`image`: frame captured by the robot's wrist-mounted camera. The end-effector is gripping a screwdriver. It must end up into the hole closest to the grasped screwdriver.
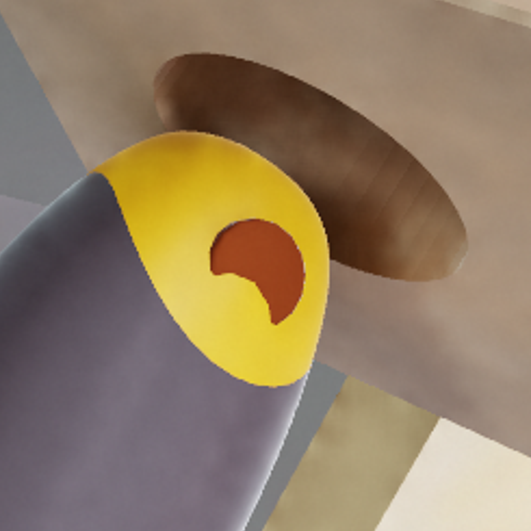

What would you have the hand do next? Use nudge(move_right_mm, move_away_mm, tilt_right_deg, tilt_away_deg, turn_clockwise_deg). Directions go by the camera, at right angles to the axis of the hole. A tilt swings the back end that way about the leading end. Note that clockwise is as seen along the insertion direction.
nudge(3.4, -5.2, 0, -1, 0)
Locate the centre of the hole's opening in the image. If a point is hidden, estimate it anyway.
[304, 172]
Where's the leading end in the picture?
[253, 174]
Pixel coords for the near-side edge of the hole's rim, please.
[350, 106]
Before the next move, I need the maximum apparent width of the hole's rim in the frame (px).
360 px
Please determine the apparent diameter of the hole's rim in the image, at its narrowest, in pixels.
144 px
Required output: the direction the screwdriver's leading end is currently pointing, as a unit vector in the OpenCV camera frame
[0.54, -0.78, 0.32]
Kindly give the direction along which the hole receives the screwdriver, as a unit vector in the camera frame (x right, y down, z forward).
[0.54, -0.77, 0.33]
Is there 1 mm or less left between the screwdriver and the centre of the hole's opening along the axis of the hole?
yes
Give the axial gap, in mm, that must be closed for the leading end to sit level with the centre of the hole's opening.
0.4 mm
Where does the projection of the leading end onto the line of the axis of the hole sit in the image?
[302, 176]
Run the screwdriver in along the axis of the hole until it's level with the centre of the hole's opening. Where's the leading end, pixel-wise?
[256, 170]
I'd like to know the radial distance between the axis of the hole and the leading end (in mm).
6.2 mm
